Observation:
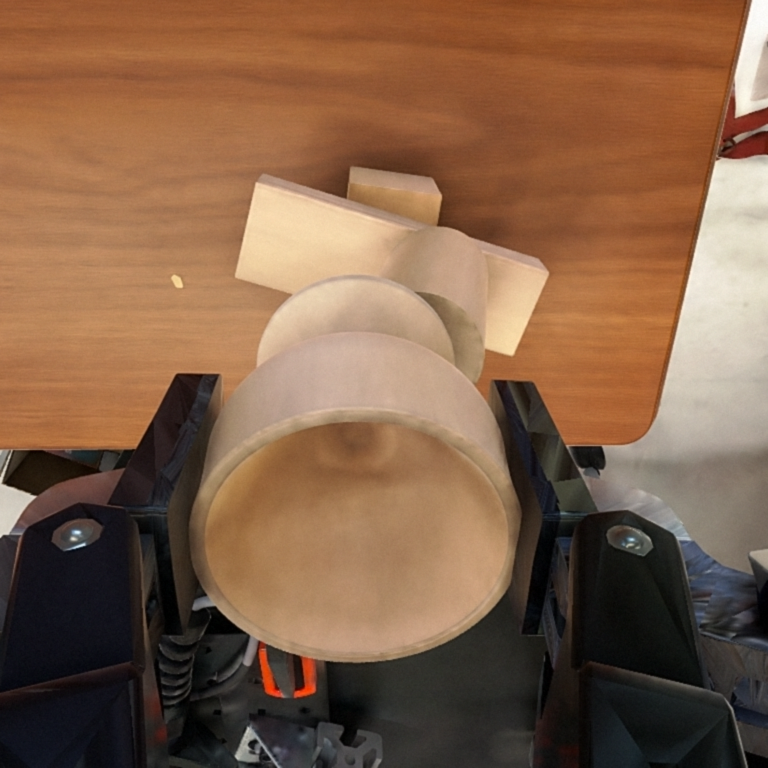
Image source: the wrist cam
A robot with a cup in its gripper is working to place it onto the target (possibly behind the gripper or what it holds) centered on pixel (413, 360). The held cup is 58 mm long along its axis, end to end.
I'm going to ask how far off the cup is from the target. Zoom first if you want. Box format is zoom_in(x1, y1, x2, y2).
zoom_in(180, 190, 630, 640)
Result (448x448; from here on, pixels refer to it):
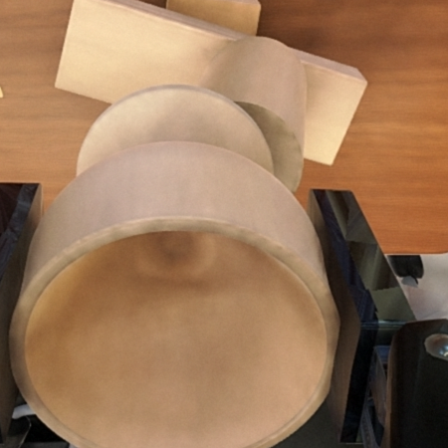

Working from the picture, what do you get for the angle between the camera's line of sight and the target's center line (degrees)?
26°

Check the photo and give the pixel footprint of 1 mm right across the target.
4.6

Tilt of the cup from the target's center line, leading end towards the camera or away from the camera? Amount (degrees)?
towards, 1°

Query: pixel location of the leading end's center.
[175, 173]

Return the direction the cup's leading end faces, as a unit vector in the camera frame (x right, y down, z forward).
[-0.04, -0.48, 0.88]

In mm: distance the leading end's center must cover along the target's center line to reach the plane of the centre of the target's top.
1.7 mm

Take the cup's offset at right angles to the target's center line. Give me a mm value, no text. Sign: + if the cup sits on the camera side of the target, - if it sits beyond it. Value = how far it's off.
0.7

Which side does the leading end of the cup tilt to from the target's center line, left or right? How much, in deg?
left, 1°

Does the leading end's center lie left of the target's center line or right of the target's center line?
left

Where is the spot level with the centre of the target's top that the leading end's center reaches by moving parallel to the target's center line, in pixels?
[175, 169]

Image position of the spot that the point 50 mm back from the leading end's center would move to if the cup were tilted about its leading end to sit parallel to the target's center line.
[171, 320]

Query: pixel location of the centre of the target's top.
[231, 169]
